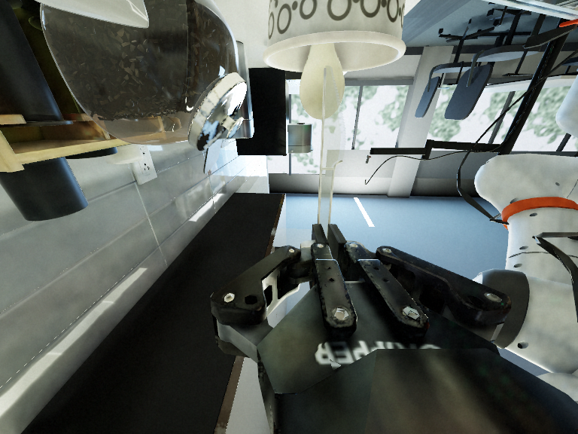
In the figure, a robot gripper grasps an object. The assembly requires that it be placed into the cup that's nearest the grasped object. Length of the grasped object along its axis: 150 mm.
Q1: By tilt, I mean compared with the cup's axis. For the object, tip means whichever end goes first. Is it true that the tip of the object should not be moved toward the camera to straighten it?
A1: No

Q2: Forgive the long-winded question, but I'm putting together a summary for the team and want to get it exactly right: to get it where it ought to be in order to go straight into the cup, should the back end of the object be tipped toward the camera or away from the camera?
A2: Away

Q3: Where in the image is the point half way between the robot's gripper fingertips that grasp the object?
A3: [322, 234]

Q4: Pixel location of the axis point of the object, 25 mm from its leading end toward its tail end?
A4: [326, 106]

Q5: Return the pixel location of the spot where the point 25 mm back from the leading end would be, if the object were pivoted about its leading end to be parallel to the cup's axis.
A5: [326, 107]

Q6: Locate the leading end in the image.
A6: [329, 65]

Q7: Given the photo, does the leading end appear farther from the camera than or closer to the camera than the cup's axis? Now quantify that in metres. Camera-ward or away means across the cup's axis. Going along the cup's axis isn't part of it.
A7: Can't tell exactly from this view: probably between 0.003 m closer and 0.011 m farther. A closer look or another angle would help.

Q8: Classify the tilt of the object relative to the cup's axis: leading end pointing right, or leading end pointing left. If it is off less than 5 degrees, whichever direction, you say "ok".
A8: ok

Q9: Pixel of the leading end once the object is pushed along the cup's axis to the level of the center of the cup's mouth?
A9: [329, 62]

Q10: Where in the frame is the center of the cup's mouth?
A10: [329, 61]

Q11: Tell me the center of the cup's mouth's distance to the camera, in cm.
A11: 17.0 cm

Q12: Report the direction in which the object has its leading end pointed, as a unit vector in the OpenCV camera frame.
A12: [0.01, -0.96, -0.26]

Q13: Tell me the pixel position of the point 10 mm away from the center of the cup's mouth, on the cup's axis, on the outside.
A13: [328, 79]

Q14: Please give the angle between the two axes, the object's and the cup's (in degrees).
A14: 12.5
